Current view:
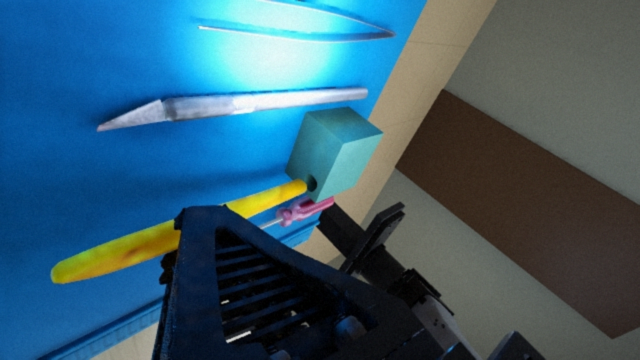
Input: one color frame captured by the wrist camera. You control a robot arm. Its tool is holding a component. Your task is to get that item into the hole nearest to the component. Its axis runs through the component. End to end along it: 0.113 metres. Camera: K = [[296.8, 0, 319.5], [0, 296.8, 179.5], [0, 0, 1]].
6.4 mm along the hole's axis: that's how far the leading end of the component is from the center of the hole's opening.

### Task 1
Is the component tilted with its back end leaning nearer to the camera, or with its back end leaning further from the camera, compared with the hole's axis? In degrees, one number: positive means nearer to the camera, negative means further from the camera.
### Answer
11

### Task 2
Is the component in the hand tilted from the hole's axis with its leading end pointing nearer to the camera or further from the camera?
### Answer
further

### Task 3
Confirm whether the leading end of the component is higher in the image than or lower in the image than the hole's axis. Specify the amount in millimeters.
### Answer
0.2 mm higher

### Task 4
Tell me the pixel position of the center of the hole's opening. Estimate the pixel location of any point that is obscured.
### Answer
(310, 182)

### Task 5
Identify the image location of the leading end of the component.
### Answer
(302, 185)

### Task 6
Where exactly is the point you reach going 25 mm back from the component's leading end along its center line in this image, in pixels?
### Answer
(273, 196)

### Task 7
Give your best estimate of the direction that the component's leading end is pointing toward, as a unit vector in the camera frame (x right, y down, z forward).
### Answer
[0.54, -0.21, 0.82]

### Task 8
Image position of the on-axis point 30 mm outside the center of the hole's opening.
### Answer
(269, 197)

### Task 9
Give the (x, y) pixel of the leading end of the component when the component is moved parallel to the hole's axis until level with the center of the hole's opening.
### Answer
(310, 182)

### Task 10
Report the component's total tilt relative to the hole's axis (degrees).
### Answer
11
